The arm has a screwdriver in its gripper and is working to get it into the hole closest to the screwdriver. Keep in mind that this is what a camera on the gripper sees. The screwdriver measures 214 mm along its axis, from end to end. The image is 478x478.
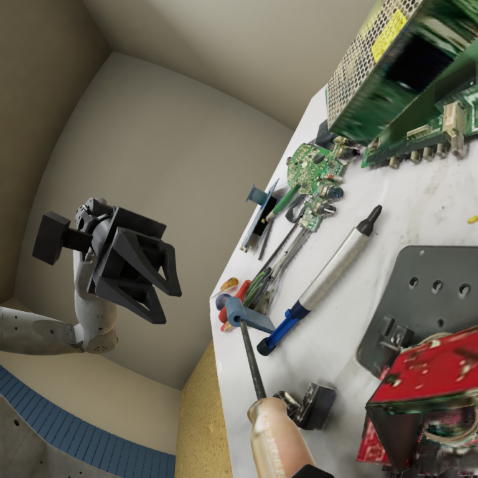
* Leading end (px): [241, 319]
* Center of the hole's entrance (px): [237, 319]
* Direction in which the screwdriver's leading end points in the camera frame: [-0.11, -0.12, 0.99]
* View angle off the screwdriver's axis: 27.3°
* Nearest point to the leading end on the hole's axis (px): [237, 319]
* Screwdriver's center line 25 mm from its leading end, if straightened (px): [245, 331]
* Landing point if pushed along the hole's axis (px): [241, 319]
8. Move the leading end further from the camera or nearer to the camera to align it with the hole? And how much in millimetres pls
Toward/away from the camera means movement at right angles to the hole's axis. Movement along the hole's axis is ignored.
Nearer, 1.9 mm
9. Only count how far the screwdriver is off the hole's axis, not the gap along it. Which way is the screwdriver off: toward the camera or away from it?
Away from the camera, 1.9 mm.
